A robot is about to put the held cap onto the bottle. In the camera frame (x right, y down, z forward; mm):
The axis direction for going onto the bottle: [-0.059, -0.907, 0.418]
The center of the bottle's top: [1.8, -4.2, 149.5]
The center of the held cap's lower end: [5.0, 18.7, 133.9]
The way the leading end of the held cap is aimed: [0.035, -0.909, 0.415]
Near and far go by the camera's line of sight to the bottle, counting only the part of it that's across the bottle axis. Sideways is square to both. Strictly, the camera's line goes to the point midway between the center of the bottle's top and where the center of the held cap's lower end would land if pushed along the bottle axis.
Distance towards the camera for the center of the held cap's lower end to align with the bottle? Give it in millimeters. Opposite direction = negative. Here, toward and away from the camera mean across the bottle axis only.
-4.4

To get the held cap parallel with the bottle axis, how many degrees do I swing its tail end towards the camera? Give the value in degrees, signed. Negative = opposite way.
0

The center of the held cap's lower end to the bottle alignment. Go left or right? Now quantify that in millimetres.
left, 1.8 mm

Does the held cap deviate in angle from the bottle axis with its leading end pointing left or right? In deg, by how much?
right, 5°
